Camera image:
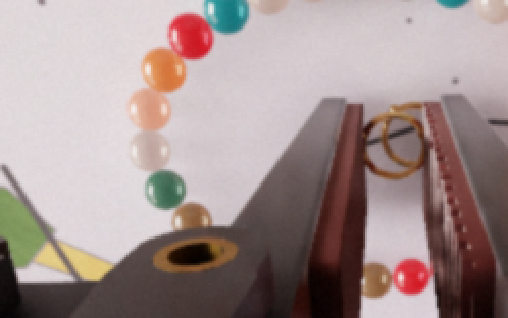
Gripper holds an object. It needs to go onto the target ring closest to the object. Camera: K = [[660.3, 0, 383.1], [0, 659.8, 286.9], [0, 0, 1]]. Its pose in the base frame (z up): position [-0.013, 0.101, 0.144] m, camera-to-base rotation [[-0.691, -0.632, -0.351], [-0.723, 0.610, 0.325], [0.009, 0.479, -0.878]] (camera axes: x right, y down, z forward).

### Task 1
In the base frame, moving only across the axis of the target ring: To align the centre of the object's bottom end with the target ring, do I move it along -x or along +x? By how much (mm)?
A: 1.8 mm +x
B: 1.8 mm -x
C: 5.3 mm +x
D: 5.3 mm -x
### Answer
B
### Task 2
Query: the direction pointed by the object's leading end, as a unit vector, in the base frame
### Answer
[-0.03, 0.01, -1.00]
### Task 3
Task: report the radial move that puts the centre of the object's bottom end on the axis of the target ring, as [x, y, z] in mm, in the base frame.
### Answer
[-1.8, -2.8, 0.0]
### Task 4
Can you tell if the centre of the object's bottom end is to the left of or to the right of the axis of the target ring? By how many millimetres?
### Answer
left, 3.3 mm
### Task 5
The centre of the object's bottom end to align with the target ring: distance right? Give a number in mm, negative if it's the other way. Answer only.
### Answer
+3.3
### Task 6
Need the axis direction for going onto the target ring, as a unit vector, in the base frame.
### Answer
[0.00, 0.00, -1.00]
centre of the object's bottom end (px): (395, 143)
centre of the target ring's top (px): (412, 135)
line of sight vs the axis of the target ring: 15.9°
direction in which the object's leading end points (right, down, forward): [0.00, -0.46, 0.89]
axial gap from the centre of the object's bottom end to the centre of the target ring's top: 3.5 mm
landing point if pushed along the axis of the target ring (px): (395, 138)
